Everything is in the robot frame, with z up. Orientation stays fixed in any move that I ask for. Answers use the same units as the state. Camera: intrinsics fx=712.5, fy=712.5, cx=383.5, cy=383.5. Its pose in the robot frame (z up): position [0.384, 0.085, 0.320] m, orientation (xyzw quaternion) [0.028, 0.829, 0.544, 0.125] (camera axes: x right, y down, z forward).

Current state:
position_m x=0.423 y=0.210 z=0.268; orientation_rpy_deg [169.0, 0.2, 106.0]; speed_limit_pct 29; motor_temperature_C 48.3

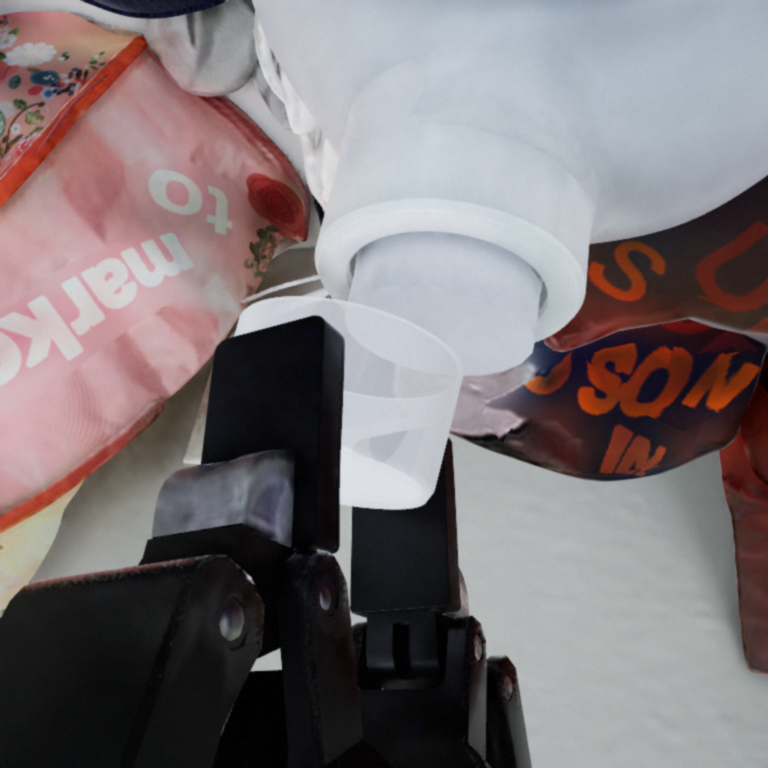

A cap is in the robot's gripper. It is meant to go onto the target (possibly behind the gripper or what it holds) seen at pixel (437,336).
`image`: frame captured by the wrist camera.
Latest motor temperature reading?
48.3 C
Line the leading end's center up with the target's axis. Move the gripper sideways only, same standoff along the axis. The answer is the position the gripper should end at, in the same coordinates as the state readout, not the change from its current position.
x=0.407 y=0.217 z=0.268
